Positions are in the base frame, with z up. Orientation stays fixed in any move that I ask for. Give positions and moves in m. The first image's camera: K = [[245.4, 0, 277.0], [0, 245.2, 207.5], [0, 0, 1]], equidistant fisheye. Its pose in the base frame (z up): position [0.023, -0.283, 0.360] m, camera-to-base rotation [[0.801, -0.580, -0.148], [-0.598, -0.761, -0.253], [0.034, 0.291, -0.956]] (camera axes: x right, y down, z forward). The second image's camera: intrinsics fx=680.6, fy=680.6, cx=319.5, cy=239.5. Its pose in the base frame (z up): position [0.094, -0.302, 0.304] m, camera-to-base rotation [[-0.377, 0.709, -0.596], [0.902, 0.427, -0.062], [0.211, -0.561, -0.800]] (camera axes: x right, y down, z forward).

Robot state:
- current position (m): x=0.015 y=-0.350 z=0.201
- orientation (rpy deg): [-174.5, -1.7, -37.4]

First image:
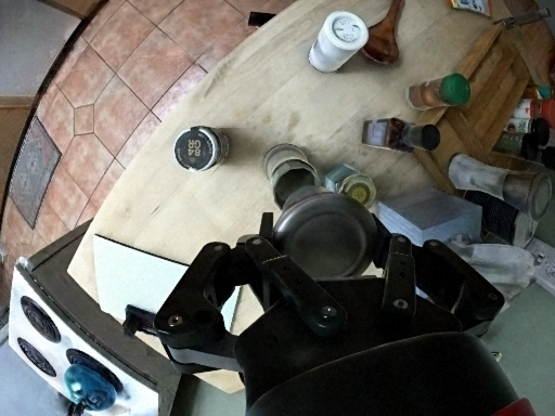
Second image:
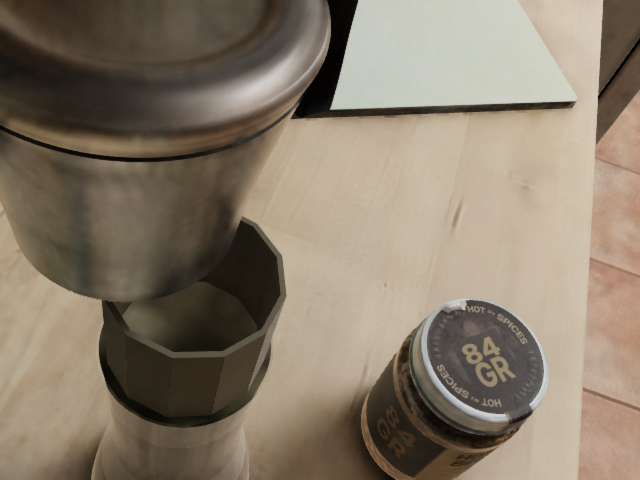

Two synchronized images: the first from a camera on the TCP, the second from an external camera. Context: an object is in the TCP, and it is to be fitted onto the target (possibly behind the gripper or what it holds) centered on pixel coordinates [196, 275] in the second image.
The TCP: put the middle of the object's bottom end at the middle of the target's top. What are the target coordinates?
x=0.017 y=-0.331 z=0.191
